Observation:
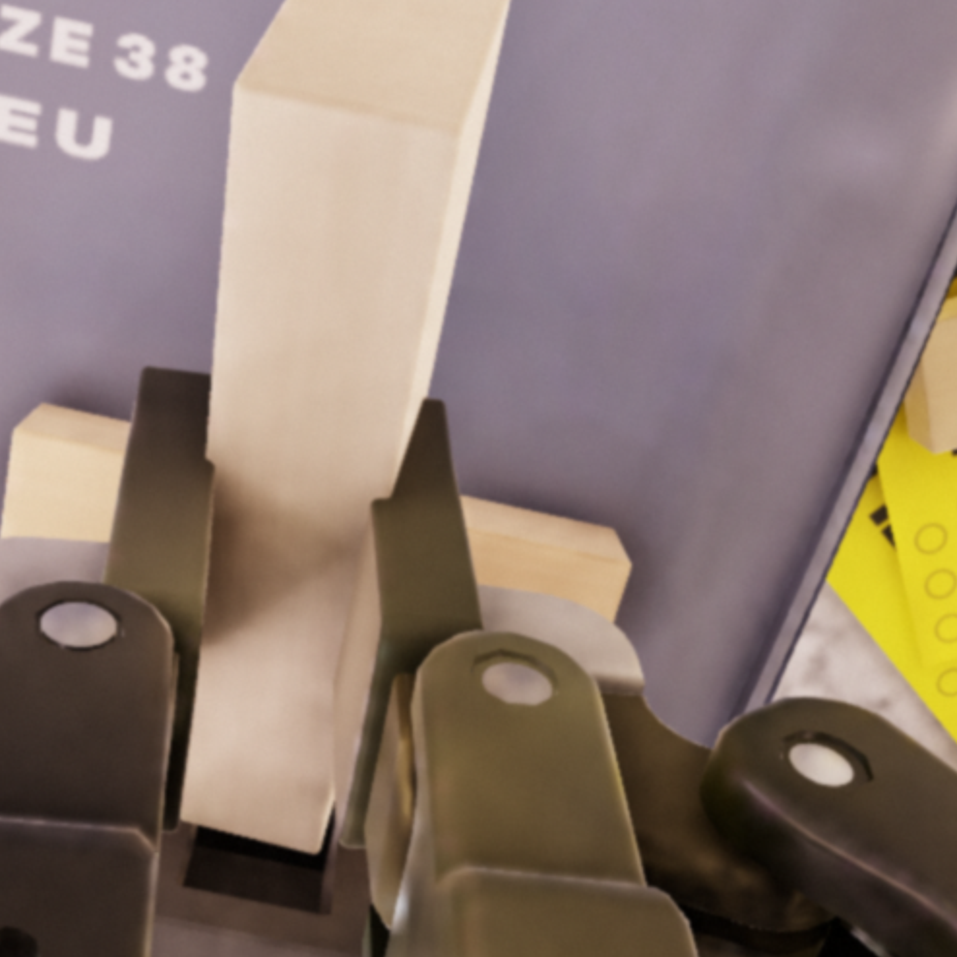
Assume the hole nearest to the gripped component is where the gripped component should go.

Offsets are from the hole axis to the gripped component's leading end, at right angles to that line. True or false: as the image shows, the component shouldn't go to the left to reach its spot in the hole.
True

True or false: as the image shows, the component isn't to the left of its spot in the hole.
False

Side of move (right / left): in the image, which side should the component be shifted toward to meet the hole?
Right

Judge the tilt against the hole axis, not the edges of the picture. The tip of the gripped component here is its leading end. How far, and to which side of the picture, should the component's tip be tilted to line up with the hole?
2° to the left

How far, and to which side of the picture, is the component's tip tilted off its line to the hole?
2° to the right

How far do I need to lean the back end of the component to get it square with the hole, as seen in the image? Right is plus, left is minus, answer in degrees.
2°

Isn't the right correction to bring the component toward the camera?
Yes

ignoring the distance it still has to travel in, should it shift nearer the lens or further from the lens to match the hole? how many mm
nearer the lens, 6.1 mm

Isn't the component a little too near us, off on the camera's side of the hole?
No

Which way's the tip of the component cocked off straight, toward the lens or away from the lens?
Away

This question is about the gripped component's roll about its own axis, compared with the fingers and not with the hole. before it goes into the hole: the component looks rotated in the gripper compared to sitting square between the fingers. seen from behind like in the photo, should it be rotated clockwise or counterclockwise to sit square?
counterclockwise

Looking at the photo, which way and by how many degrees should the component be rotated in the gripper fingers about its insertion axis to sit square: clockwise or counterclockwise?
counterclockwise, 12°

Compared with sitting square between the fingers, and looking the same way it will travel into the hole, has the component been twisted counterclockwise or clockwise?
clockwise

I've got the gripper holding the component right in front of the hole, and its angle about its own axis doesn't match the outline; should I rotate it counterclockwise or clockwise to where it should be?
Rotate it 6° counterclockwise.

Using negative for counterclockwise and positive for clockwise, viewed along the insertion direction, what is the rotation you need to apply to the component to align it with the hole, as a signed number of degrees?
-6°

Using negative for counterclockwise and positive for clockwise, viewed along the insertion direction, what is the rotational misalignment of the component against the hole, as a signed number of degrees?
+6°
